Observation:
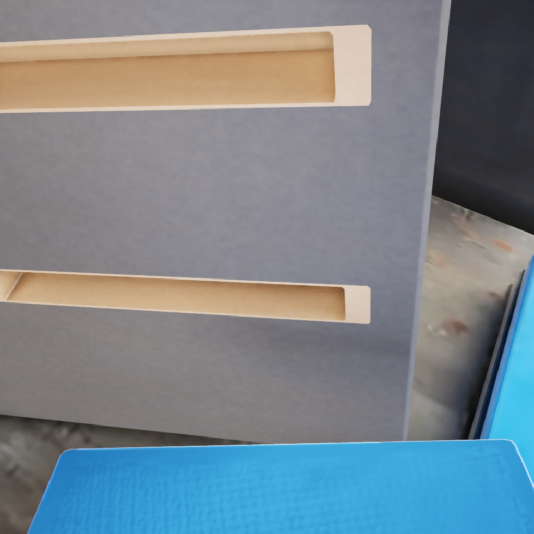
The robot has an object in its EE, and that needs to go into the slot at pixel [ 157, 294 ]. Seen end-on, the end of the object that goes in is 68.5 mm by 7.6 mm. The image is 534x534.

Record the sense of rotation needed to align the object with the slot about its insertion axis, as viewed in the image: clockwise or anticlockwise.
anticlockwise

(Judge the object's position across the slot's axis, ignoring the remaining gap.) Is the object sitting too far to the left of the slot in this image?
No

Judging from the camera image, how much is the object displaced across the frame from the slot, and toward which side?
28 mm toward the right

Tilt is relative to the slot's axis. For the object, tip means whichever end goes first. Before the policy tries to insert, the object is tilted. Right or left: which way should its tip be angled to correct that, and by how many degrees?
Right, 5 degrees

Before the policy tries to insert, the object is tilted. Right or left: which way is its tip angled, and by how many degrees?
Left, 5 degrees

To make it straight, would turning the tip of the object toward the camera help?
Yes

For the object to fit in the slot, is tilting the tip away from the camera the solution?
No
